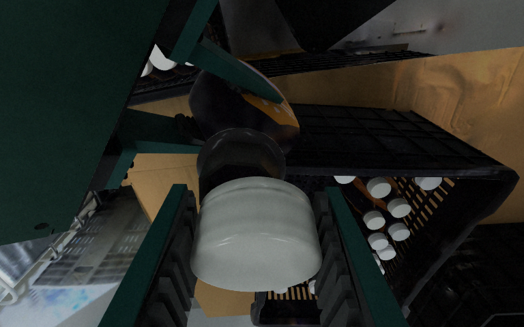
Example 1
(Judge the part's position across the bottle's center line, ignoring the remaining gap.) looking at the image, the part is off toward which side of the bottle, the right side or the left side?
the right side
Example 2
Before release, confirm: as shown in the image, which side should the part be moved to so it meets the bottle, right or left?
Left
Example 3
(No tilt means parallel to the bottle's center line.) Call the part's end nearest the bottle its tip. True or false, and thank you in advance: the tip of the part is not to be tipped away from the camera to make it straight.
False
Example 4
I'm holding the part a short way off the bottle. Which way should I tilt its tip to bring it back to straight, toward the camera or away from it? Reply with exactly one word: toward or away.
away
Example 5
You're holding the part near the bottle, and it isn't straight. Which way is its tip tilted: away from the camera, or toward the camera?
toward
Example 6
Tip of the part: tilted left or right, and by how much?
Left by 2°
